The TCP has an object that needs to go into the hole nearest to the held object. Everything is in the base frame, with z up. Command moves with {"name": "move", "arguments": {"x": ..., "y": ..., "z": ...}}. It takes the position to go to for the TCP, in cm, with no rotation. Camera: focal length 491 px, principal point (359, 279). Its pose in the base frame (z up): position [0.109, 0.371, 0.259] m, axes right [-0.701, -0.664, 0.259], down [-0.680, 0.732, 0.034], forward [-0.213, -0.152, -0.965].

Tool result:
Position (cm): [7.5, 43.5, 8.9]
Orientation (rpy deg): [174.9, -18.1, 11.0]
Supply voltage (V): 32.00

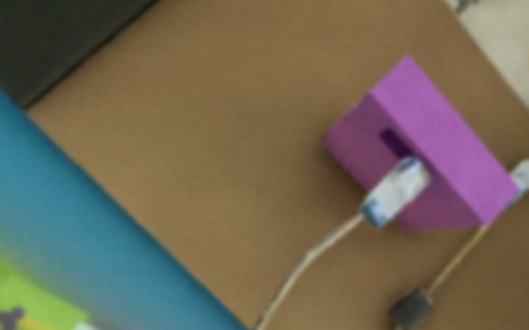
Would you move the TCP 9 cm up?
{"name": "move", "arguments": {"x": 7.5, "y": 43.5, "z": 17.9}}
